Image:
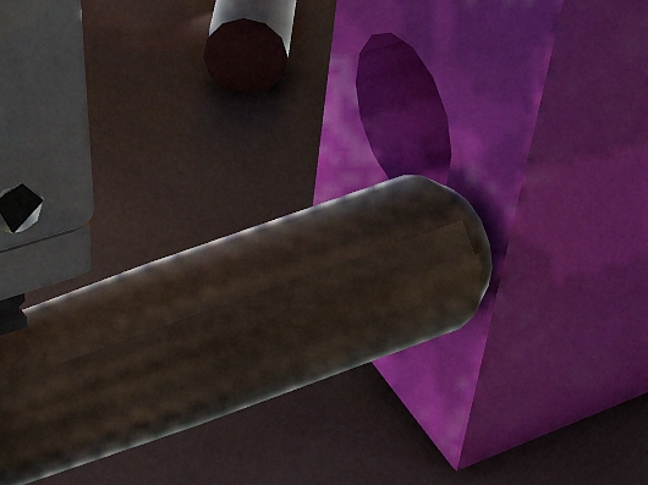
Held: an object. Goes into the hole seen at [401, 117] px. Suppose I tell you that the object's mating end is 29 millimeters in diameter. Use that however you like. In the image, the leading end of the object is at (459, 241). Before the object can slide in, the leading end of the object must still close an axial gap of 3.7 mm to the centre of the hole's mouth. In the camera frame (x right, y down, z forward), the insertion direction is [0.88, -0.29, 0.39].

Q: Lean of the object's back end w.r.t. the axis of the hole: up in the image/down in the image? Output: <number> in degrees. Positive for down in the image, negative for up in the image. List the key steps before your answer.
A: Leading end at (459, 241)
50 mm back along its center line: (213, 329)
If it were straight, that would be at (211, 328)
The difference has a component of 1.0 px down in the image
At about 5.97 px/mm, that's 1.0 / 5.97 = 0.2 mm
Its back end leans asin(0.2 / 50) = 0° that way
Final answer: 0
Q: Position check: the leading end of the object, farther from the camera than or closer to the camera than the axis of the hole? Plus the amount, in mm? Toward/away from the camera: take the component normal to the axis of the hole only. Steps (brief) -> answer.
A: Leading end at (459, 241), hole at (401, 117)
Gap along the axis ≈ 3.7 mm
Pushed straight in, it lands at (476, 235)
Its miss has a component of 33.4 px closer to the camera
Scale that way ≈ 2.65 px/mm
Offset = 33.4 / 2.65 = 12.6 mm
Final answer: 12.6 mm closer
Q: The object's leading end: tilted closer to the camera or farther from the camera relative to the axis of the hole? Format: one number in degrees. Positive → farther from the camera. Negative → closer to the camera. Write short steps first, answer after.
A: If it were straight, the object would be seen about 61° from end-on
It's seen about 60° from end-on
Its back end leans 61 - 60 = 1° closer to the camera, so its leading end points farther from the camera
Final answer: 1
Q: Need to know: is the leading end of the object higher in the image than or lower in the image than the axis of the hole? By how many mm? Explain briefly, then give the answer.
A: Leading end at (459, 241), hole at (401, 117)
Gap along the axis ≈ 3.7 mm
Pushed straight in, it lands at (476, 235)
Its miss has a component of 135.8 px down in the image
Scale that way ≈ 5.46 px/mm
Offset = 135.8 / 5.46 = 24.9 mm
Final answer: 24.9 mm lower
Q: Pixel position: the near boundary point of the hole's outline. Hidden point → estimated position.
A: (442, 100)
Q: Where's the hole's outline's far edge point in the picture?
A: (364, 132)
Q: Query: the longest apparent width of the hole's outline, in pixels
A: 174
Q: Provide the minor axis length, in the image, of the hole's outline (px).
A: 83
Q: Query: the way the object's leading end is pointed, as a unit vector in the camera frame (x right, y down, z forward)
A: [0.87, -0.29, 0.40]
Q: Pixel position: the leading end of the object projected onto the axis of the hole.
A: (385, 122)
